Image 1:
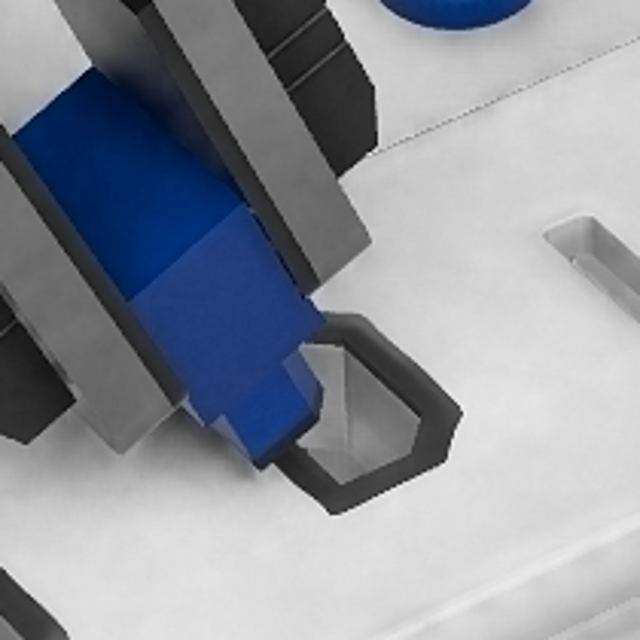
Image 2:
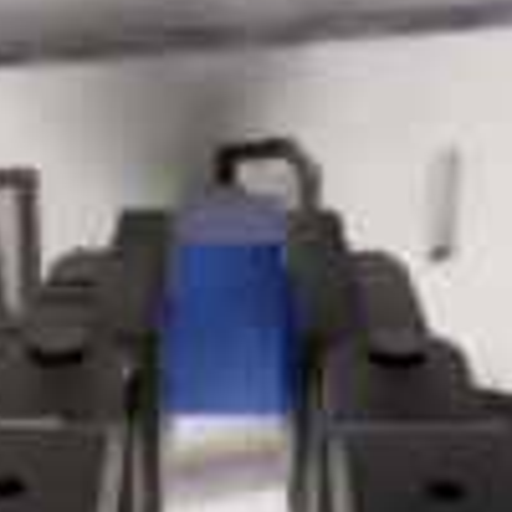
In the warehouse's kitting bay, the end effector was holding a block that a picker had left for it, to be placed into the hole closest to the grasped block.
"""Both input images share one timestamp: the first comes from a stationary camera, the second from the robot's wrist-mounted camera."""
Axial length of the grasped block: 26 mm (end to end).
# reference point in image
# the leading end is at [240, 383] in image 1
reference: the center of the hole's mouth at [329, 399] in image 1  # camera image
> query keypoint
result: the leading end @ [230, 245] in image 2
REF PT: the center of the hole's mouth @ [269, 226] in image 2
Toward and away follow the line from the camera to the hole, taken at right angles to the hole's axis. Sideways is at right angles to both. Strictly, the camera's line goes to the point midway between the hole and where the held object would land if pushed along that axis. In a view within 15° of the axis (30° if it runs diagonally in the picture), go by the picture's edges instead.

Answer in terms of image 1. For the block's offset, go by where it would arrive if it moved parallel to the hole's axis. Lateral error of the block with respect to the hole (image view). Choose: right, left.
Left

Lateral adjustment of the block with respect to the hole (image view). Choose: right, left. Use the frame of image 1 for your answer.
Right

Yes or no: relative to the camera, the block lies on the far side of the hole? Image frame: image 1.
No

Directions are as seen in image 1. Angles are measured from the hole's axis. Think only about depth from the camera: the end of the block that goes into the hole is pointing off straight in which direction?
Away from the camera

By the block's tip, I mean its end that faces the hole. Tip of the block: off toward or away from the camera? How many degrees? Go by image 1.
Away, 12°
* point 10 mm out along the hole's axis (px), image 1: [324, 298]
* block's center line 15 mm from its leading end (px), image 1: [166, 270]
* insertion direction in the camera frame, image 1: [0.05, 0.80, 0.60]
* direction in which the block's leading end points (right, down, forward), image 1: [0.38, 0.59, 0.71]
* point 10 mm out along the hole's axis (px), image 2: [301, 252]
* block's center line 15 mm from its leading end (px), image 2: [229, 292]
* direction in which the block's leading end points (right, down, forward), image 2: [0.03, -0.18, 0.98]
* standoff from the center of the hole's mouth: 5 mm
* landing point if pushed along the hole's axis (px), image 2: [214, 232]
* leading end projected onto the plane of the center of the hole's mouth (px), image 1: [243, 435]

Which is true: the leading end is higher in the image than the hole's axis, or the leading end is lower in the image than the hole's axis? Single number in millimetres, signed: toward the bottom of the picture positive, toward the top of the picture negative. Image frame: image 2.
5

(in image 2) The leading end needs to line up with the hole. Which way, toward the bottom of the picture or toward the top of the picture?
up
